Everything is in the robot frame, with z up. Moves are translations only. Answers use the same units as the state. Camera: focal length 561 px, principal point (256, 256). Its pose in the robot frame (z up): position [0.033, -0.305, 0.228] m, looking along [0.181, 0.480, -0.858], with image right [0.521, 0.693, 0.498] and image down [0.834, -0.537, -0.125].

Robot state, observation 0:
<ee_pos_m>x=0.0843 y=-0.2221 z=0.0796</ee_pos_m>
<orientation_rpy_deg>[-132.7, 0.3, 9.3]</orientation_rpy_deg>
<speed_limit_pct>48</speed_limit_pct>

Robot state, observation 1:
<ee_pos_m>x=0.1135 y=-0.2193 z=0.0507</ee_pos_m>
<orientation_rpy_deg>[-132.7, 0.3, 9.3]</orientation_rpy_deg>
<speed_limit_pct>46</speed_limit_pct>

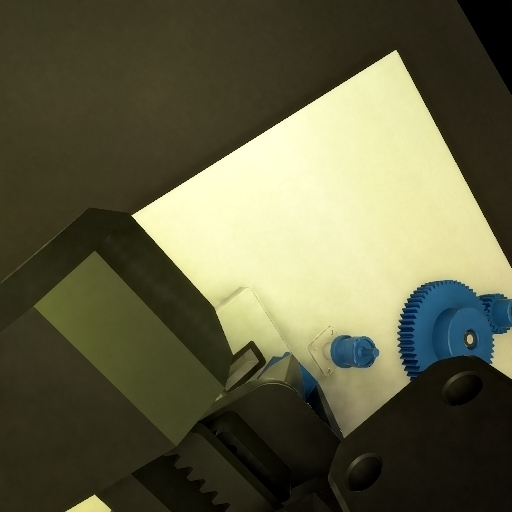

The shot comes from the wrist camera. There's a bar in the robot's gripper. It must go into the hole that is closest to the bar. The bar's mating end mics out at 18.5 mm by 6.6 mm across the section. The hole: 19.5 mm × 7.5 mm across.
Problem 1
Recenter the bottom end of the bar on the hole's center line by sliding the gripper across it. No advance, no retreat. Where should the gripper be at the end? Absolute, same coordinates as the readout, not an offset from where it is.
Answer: x=0.1079 y=-0.2208 z=0.0507

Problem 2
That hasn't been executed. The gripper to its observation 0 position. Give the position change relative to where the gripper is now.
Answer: x=-0.0292 y=-0.0028 z=0.0289

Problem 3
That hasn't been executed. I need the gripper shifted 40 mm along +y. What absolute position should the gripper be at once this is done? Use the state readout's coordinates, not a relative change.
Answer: x=0.1135 y=-0.1793 z=0.0507

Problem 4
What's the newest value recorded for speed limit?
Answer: 46%
